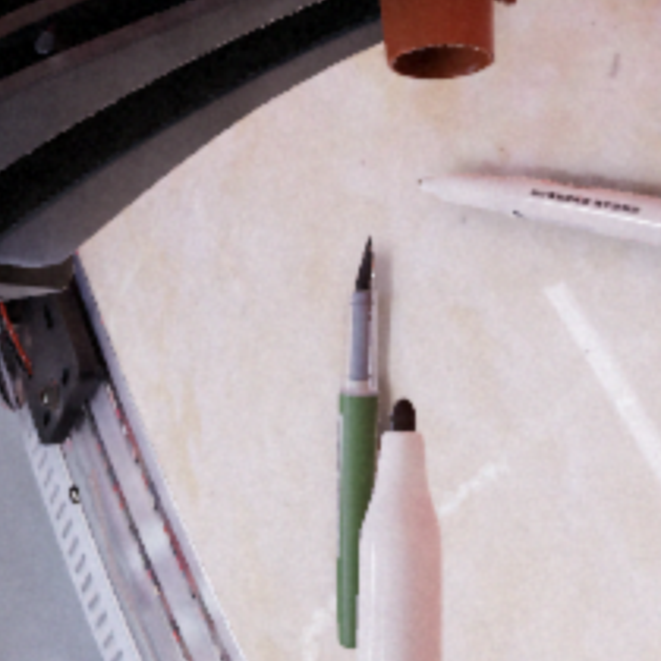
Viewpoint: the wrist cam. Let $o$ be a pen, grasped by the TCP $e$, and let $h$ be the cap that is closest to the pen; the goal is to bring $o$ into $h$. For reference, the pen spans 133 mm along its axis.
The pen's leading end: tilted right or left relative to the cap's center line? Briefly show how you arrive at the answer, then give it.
Leading end at [403, 398]
20 mm back along its center line: [400, 602]
If it were straight, that would be at [417, 596]
The difference has a component of 16.2 px left
At about 10.02 px/mm, that's 16.2 / 10.02 = 1.6 mm
Its rear end leans asin(1.6 / 20) = 5° that way, so its leading end points right
Answer: right
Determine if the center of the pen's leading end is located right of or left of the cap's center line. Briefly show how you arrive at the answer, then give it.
Leading end at [403, 398], cap at [441, 62]
Gap along the axis ≈ 33.3 mm
Pushed straight in, it lands at [383, 72]
Its miss has a component of 58.3 px left
Scale that way ≈ 10.14 px/mm
Offset = 58.3 / 10.14 = 5.7 mm
Answer: left
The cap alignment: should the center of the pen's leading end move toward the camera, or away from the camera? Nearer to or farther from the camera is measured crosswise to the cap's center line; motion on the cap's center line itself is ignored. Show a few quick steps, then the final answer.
Leading end at [403, 398], cap at [441, 62]
Gap along the axis ≈ 33.3 mm
Pushed straight in, it lands at [383, 72]
Its miss has a component of 5.8 px away from the camera
Scale that way ≈ 3.34 px/mm
Offset = 5.8 / 3.34 = 1.7 mm
Answer: toward
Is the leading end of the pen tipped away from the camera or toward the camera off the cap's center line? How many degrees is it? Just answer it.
8° away
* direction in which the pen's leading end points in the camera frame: [0.02, -1.00, -0.03]
